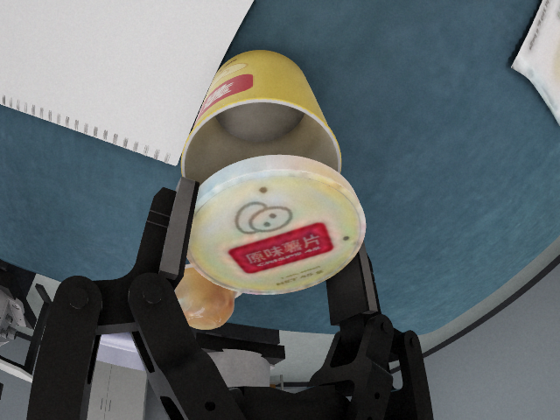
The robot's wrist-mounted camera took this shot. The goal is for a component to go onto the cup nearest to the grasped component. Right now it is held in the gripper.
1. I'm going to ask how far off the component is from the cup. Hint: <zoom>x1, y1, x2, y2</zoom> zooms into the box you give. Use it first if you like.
<zoom>110, 40, 430, 360</zoom>
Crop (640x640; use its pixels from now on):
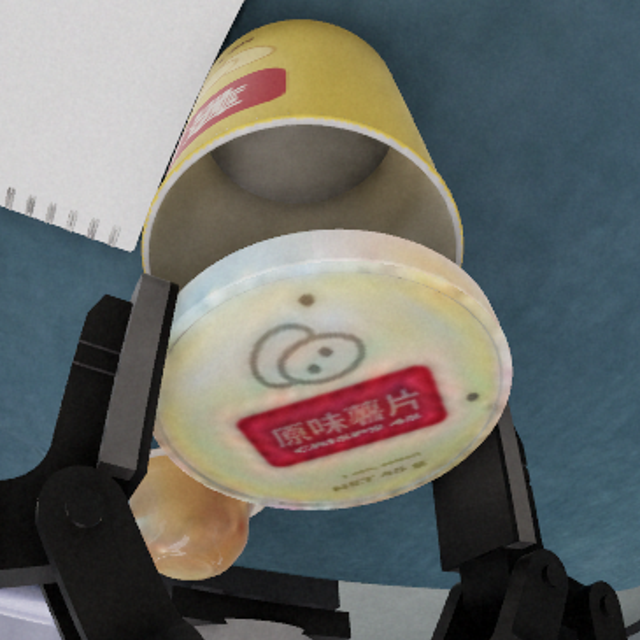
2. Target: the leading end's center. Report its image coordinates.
[327, 381]
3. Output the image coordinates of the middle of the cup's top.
[302, 269]
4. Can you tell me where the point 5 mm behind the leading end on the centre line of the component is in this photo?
[329, 400]
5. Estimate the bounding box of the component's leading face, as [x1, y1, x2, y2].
[149, 230, 498, 479]
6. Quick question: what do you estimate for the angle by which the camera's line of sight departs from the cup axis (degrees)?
37.0
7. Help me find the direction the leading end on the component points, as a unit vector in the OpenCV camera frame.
[-0.10, -0.68, 0.73]
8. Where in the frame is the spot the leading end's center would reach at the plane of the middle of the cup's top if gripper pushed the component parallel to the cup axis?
[323, 320]
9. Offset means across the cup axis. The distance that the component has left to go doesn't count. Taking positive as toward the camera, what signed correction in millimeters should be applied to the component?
+14.5 mm
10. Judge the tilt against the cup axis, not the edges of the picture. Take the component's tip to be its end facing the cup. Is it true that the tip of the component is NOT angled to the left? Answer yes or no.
no
